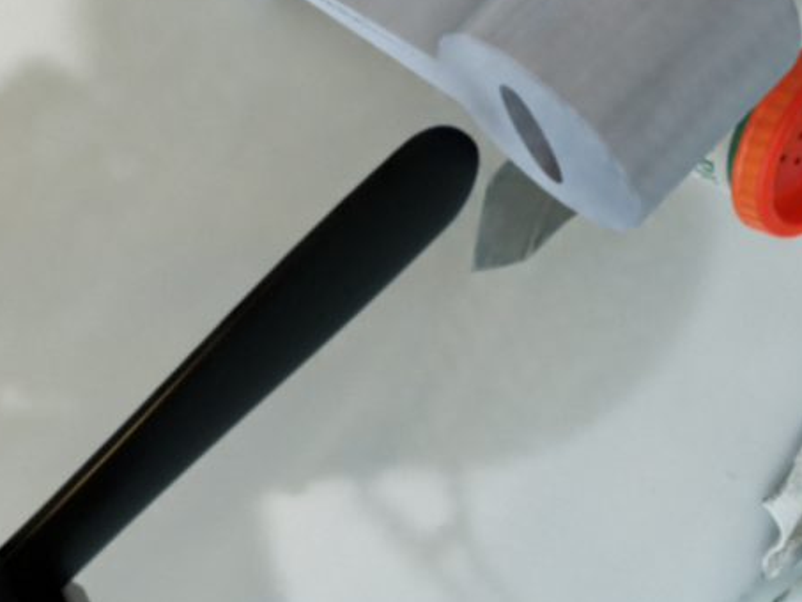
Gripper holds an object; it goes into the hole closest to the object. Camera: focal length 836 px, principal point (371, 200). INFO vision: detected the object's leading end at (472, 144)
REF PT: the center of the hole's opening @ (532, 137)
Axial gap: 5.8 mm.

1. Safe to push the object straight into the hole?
Not yet. Tilt the object's tail end 9.1° away from the camera, pivoting on its leading end. Shift the object 5.3 mm right and 4.0 mm toward the camera. Then guide it straight in.
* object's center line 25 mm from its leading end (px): (350, 262)
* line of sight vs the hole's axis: 74.4°
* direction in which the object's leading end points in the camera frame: [0.71, -0.67, 0.24]
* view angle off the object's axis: 68.5°
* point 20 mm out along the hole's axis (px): (432, 237)
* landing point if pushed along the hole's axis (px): (500, 116)
